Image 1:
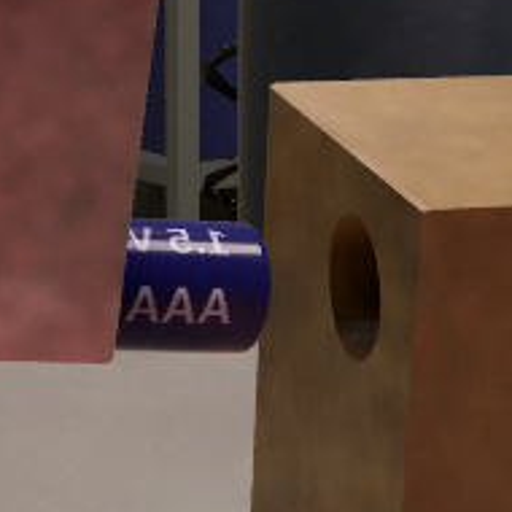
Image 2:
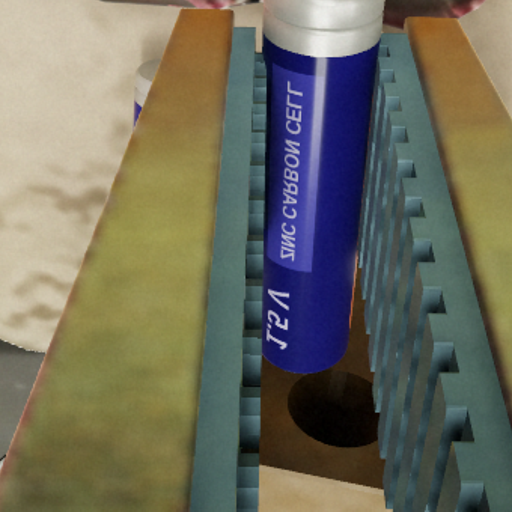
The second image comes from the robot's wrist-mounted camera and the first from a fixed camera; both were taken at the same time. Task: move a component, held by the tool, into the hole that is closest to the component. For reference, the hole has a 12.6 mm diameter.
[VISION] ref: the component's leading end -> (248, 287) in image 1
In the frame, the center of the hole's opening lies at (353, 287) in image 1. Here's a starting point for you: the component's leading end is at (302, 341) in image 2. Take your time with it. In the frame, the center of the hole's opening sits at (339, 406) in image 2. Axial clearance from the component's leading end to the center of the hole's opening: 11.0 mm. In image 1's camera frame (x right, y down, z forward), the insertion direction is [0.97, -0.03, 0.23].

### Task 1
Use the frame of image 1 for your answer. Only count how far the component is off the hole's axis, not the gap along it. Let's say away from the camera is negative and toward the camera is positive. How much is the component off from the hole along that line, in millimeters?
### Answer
+6.3 mm
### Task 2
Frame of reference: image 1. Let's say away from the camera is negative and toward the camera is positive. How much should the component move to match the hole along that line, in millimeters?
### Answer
-6.3 mm
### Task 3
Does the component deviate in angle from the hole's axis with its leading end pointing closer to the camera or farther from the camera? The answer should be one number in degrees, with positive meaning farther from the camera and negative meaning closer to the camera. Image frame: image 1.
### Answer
+7
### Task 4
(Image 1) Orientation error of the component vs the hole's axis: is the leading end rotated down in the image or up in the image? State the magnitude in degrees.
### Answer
Down, 5°
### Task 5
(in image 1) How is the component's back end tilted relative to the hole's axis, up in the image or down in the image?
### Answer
Up
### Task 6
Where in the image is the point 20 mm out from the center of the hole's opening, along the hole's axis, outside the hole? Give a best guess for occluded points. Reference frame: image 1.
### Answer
(122, 300)
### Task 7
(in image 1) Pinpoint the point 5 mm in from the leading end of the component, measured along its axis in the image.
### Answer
(190, 286)
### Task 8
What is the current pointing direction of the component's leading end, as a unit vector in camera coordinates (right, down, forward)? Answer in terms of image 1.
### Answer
[0.94, 0.06, 0.33]
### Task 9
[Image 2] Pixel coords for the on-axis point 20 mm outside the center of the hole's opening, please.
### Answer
(368, 272)
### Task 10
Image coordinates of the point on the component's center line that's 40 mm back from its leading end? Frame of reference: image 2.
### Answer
(322, 13)
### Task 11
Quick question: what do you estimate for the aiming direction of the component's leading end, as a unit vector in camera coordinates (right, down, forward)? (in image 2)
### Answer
[-0.05, 0.83, 0.56]
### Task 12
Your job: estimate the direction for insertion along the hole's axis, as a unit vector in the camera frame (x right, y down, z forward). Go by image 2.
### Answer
[-0.14, 0.87, 0.47]
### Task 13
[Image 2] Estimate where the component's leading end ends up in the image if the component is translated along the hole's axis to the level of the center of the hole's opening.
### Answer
(289, 413)
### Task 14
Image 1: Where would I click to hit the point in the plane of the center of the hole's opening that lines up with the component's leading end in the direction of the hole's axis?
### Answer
(379, 280)
